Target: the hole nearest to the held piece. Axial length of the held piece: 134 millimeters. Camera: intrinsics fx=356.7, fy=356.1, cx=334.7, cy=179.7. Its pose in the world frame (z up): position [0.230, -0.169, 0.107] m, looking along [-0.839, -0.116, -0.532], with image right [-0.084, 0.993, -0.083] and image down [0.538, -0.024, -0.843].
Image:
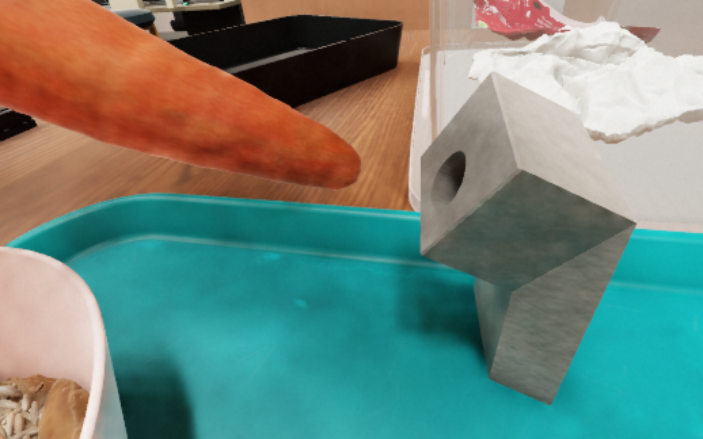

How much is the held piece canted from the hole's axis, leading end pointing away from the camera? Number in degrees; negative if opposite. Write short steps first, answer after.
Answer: If it were straight, the held piece would be seen about 78° from end-on
It's seen about 73° from end-on
Its tail end leans 78 - 73 = 5° nearer to the camera, so its leading end points further from the camera
Final answer: 5
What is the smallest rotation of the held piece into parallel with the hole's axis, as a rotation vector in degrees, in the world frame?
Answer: [2, -2, -3]
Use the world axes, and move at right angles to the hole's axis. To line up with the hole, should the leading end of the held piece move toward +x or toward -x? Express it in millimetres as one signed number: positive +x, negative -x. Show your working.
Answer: Move toward the bottom of the picture ≈ -6.6 mm, along [0.45, -0.43, -0.78]
Move further from the camera ≈ 2.0 mm, along [-0.89, -0.22, -0.40]
x: -6.6 × 0.45 + 2.0 × -0.89 = -4.8 mm
Final answer: -4.8
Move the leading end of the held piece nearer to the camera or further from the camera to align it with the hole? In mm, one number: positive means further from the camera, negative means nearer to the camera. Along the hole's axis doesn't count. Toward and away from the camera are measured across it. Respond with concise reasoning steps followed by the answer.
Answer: Leading end at (359, 175), hole at (448, 179)
Gap along the axis ≈ 18.9 mm
Pushed straight in, it lands at (438, 209)
Its miss has a component of 4.0 px nearer to the camera
Scale that way ≈ 2.05 px/mm
Offset = 4.0 / 2.05 = 2.0 mm
Final answer: 2.0
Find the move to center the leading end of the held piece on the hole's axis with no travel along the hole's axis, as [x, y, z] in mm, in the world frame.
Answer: [-4.8, 2.4, 4.4]
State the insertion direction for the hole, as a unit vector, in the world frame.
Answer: [0.00, 0.88, -0.48]
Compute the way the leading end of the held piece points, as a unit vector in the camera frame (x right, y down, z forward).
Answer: [0.90, 0.37, 0.23]
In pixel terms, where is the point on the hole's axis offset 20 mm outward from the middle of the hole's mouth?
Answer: (366, 143)
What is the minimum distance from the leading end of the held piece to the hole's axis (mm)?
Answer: 6.9 mm
